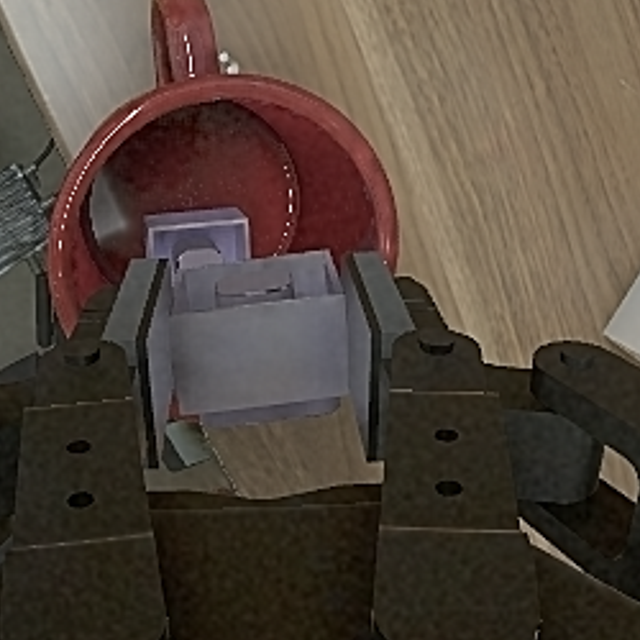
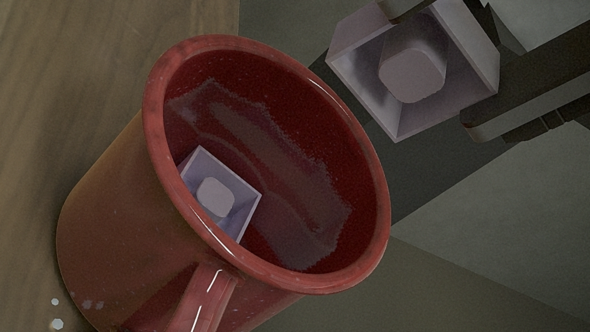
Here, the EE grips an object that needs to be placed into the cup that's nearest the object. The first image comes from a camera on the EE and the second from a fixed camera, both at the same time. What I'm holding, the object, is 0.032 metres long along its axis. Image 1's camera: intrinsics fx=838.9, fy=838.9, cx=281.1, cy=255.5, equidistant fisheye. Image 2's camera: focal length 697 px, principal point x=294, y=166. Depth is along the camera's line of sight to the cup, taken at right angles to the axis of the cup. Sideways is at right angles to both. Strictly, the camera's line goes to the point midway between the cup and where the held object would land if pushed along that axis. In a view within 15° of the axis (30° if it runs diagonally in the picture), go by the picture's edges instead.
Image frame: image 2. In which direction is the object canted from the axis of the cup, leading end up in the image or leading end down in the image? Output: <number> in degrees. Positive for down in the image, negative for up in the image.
-11

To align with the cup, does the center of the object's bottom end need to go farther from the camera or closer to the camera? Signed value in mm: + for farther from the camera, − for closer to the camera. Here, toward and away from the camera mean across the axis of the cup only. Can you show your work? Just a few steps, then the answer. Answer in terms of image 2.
Image 2: leading end at x=365, y=83, cup at x=282, y=151
Image 1: leading end at x=258, y=302, cup at x=231, y=257
Let g be the gap along the axis, d the offset away from image 2's camera, and s the offset downward in image 2
s ≈ 0.9 mm
In image 2 it looks 29.9 mm out along the axis: 0.78 g + 0.62 d = 29.9
In image 1 it looks -1.0 mm across the axis (right is positive): -0.74 d - 0.67 s = -1.0
Solving: g = 37.9 mm, d = 0.5 mm
Answer: -0.5

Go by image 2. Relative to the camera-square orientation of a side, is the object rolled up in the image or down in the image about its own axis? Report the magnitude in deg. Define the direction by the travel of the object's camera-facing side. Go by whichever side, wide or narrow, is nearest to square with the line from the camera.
26° down

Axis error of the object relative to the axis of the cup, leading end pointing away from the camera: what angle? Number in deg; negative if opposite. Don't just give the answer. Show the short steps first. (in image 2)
If it were straight, the object would be seen about 60° from end-on
It's seen about 64° from end-on
Its rear end leans 64 - 60 = 4° farther from the camera, so its leading end points closer to the camera
Answer: -4

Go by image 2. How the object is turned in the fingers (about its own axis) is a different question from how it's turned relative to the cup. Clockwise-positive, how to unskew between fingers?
+6°

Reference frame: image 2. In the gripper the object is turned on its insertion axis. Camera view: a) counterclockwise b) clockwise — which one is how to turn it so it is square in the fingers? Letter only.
b
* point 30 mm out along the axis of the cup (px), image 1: x=256, y=290
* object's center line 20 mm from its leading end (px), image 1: x=259, y=334
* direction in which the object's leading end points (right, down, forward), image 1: [-0.04, -0.25, 0.97]
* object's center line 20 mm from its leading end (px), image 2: x=427, y=50
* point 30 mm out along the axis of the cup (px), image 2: x=345, y=96
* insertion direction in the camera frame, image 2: [-0.60, 0.50, 0.62]
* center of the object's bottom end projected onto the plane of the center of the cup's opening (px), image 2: x=285, y=152
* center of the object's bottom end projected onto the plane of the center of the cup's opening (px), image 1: x=227, y=259
